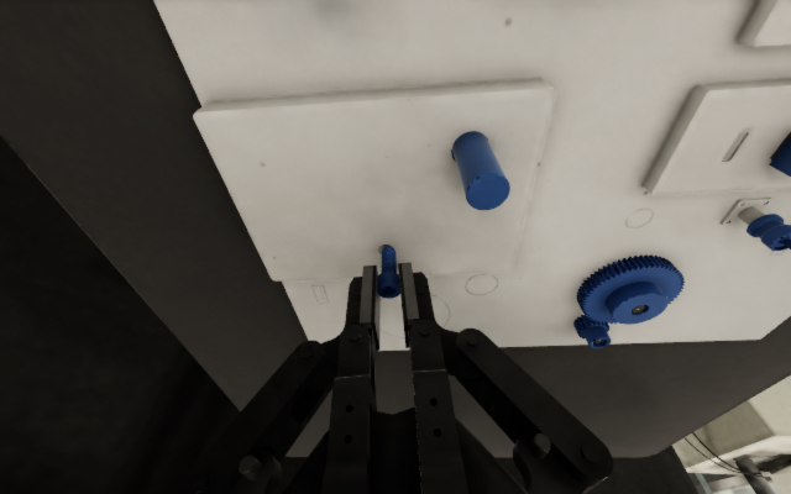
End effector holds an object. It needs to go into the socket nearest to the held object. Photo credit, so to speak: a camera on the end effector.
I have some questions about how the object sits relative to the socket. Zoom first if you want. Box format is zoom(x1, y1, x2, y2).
zoom(330, 200, 460, 330)
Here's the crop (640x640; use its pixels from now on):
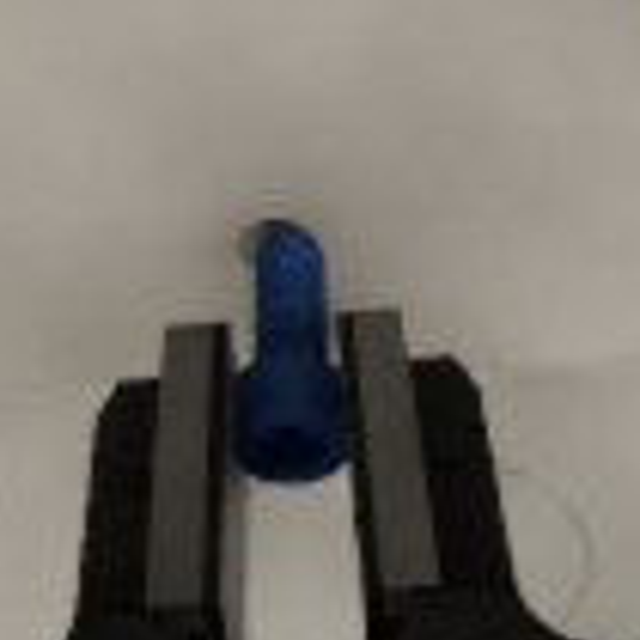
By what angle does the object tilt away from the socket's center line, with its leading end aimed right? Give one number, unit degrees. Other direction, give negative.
-1
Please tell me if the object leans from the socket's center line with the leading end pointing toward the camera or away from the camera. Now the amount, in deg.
toward, 2°
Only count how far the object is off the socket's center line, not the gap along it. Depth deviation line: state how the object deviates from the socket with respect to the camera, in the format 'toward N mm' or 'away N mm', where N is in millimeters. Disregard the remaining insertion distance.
toward 2 mm
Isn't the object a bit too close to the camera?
Yes
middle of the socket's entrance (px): [276, 249]
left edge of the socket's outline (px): [237, 247]
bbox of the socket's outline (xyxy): [238, 220, 313, 276]
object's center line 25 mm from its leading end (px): [290, 425]
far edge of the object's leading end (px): [289, 280]
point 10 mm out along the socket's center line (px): [273, 308]
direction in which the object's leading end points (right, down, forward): [-0.02, -0.70, 0.72]
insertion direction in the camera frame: [0.01, -0.67, 0.74]
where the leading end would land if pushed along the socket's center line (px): [290, 235]
